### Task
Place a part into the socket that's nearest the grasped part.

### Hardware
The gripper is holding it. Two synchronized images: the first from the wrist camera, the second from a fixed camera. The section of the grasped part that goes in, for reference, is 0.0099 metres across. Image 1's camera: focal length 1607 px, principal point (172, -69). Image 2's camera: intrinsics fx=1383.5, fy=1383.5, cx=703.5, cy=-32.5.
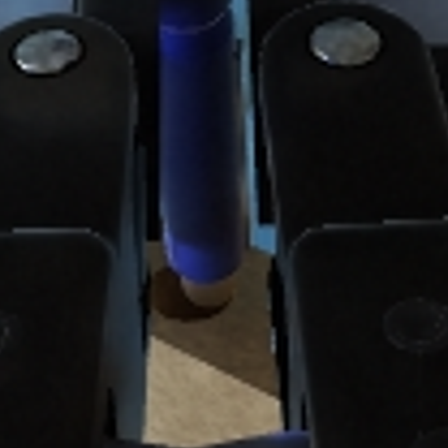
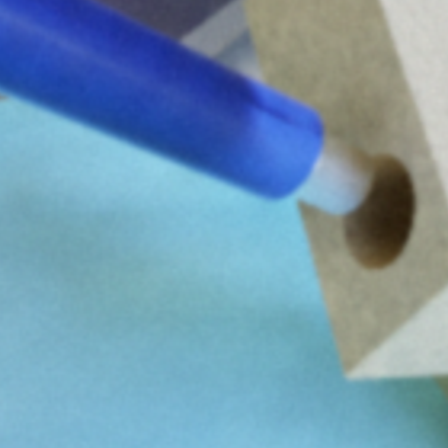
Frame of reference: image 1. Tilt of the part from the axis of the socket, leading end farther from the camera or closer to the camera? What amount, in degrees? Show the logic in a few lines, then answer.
If it were straight, the part would be seen about 46° from end-on
It's seen about 31° from end-on
Its tail end leans 46 - 31 = 15° closer to the camera, so its leading end points farther from the camera
=> 15° farther

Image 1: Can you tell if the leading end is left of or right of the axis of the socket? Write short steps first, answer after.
Leading end at (209, 287), socket at (190, 289)
Gap along the axis ≈ 2.0 mm
Pushed straight in, it lands at (210, 298)
Its miss has a component of 18.8 px right
Scale that way ≈ 7.56 px/mm
Offset = 18.8 / 7.56 = 2.5 mm
=> right

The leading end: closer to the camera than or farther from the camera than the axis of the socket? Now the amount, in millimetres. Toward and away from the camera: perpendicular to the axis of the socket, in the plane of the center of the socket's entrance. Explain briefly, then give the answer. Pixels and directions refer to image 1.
Image 1: leading end at (209, 287), socket at (190, 289)
Image 2: leading end at (353, 184), socket at (378, 211)
Let g be the gap along the axis, d the offset away from image 1's camera, and s the offset to the right in image 1
s ≈ 2.5 mm
In image 1 it looks 0.1 mm out along the axis: 0.72 g + 0.69 d - 0.01 s = 0.1
In image 2 it looks -2.5 mm across the axis (down is positive): 0.95 d - 0.31 s = -2.5
Solving: g = 1.9 mm, d = -1.8 mm
=> 1.8 mm closer
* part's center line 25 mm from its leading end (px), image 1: (202, 178)
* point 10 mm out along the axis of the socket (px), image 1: (187, 232)
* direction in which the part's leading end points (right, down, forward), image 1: [0.05, 0.68, 0.73]
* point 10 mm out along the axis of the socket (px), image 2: (293, 206)
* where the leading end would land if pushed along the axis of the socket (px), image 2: (370, 185)

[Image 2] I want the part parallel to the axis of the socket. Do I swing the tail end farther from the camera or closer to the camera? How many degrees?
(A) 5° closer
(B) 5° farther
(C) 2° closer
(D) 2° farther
B

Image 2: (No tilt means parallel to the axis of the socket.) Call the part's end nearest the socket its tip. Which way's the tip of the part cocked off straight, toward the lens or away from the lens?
Away

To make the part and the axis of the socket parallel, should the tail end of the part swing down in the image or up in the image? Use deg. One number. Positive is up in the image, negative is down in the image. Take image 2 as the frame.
-15

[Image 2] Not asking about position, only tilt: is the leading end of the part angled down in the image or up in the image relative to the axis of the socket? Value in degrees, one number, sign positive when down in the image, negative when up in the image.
15
